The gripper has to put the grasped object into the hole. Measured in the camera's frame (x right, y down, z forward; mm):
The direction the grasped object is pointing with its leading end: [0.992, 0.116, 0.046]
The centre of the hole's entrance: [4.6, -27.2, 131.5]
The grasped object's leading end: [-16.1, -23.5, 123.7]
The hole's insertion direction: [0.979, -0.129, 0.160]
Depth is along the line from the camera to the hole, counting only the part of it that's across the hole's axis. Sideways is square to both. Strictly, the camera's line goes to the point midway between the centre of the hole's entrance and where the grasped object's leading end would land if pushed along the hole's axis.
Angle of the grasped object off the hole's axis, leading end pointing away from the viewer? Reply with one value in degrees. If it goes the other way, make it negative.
-9
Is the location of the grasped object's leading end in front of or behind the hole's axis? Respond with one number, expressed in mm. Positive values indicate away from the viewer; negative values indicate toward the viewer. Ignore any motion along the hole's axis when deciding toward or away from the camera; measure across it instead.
-4.5
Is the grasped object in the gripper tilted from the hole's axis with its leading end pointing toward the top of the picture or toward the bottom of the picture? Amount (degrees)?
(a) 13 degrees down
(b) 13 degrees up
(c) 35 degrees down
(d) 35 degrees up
a
